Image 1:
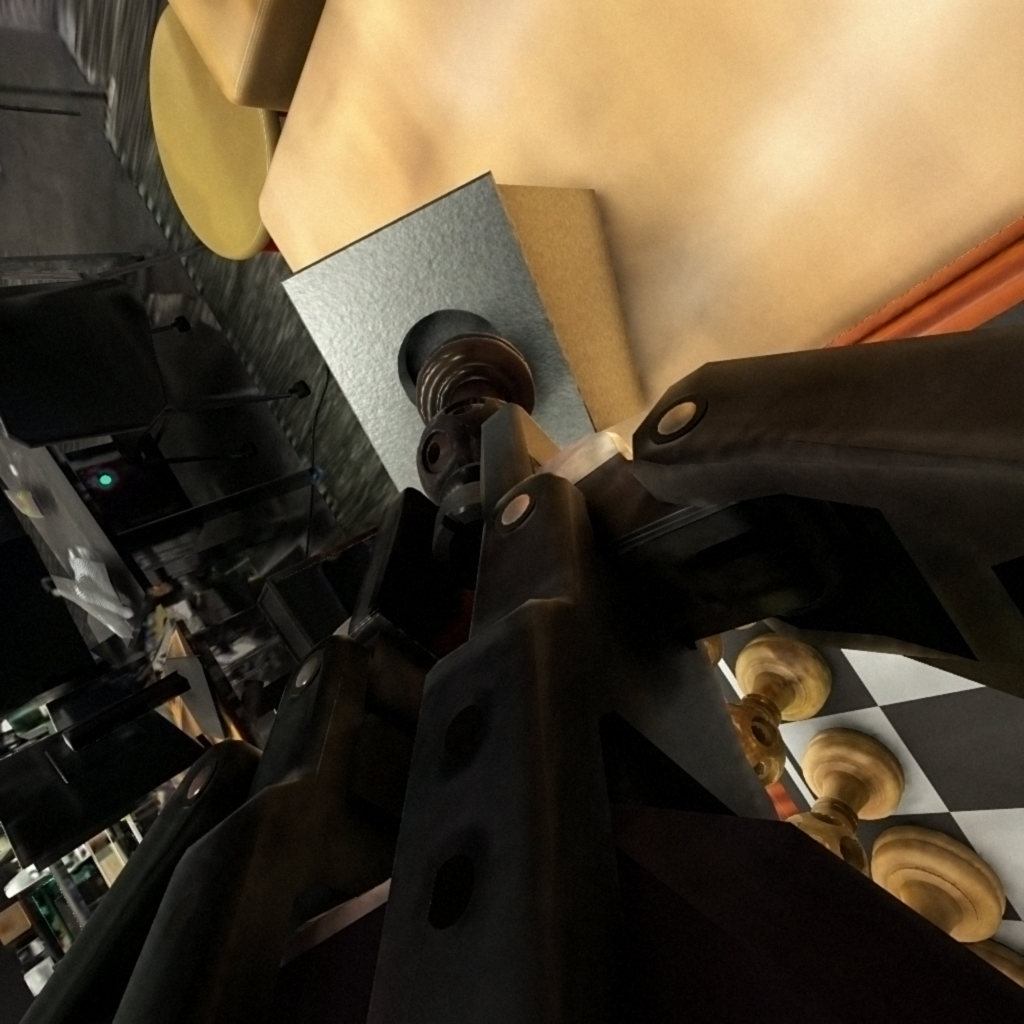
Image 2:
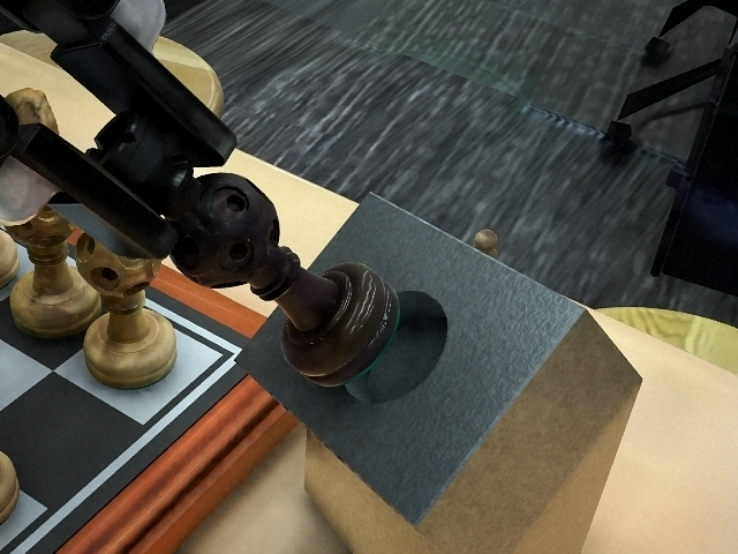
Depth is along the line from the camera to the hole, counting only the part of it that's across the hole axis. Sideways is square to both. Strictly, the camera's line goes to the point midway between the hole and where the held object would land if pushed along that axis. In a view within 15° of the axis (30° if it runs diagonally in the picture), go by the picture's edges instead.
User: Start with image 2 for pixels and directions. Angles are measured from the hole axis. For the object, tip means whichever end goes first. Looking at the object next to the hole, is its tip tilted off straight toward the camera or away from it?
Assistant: Its tip is tilted off toward the camera.

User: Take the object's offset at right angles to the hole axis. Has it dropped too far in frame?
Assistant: Yes

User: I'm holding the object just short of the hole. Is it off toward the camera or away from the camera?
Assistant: It's off away from the camera.

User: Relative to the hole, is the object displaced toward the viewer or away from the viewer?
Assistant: Away from the viewer

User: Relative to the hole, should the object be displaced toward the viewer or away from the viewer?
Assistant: Toward the viewer
